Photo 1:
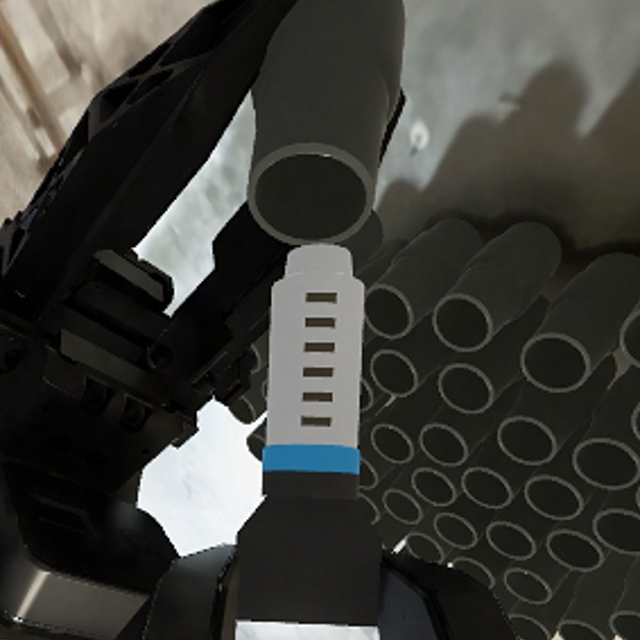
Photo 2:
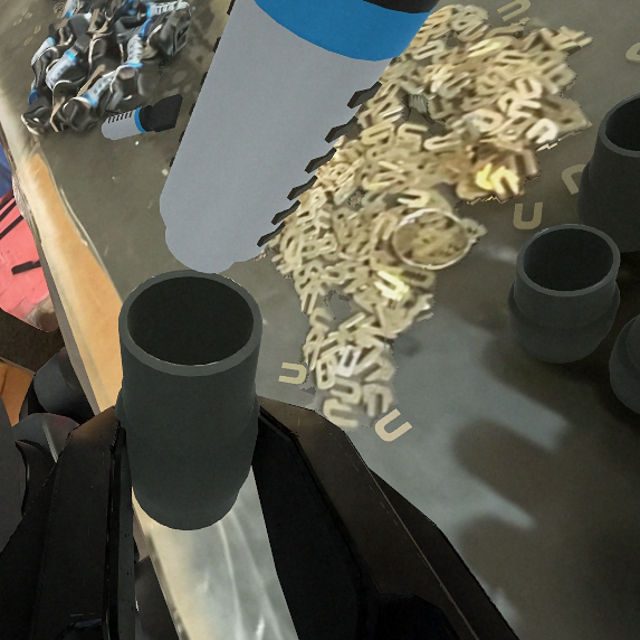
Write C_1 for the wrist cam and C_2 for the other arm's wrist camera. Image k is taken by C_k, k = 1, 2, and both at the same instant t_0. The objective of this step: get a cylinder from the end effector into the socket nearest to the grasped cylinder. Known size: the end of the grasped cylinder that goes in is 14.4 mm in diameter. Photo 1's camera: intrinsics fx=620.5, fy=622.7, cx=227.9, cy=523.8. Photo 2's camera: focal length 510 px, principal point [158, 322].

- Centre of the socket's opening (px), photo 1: [309, 203]
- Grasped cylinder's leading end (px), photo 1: [319, 256]
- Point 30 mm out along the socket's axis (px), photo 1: [288, 362]
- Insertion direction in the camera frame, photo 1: [0.14, -0.95, 0.29]
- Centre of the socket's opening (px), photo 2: [190, 314]
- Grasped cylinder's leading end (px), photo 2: [201, 243]
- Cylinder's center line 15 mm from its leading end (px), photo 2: [248, 151]
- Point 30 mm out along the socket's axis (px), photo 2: [192, 105]
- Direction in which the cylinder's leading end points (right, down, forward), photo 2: [-0.28, 0.55, 0.79]
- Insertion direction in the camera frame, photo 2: [0.04, 0.70, 0.71]
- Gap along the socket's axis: 10.9 mm
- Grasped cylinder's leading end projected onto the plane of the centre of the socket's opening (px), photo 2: [199, 303]
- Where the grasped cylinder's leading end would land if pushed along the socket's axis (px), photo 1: [326, 201]
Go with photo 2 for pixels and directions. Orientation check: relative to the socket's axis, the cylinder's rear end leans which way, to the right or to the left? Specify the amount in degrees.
19 degrees right
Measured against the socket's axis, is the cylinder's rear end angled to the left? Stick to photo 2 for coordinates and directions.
No
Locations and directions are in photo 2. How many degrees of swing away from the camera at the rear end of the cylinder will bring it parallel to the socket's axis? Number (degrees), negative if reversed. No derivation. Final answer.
9
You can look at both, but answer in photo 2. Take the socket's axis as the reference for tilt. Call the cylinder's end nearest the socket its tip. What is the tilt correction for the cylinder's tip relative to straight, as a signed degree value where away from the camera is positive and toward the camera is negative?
-9°
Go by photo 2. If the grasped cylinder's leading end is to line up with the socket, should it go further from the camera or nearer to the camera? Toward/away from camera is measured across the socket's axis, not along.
Nearer
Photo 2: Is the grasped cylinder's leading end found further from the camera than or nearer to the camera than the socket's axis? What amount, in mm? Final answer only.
2.4 mm further
